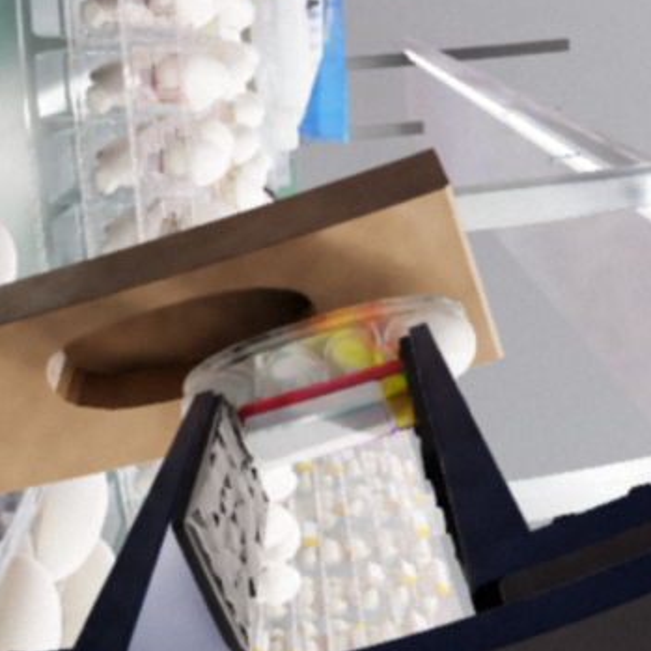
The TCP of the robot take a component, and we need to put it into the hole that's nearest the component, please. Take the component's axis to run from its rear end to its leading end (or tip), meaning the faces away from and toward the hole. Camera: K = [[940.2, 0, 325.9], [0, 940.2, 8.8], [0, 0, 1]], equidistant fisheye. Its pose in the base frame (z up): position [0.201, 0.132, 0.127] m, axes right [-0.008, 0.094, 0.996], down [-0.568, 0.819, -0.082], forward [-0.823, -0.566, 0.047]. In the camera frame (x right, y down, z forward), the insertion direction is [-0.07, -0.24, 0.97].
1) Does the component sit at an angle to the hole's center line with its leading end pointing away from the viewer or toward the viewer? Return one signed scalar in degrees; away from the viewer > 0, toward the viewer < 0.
-1.3
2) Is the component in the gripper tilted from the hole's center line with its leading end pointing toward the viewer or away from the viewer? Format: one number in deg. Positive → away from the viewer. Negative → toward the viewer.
-1.3
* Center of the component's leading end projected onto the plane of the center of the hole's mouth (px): (320, 327)
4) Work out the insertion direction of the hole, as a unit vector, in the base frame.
[-0.66, -0.75, 0.00]
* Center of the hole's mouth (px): (179, 351)
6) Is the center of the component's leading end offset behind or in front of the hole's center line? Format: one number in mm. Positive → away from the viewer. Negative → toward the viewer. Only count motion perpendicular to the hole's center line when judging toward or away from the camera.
-7.0
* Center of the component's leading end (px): (324, 359)
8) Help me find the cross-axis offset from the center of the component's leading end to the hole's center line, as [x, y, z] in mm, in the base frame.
[-2.7, 2.3, -30.7]
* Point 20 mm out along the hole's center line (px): (172, 408)
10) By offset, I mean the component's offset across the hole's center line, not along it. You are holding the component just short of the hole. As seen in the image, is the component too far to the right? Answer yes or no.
Yes
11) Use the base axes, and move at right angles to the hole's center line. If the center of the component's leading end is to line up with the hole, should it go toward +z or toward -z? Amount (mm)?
-z, 30.7 mm
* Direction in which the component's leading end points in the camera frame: [-0.07, -0.26, 0.96]
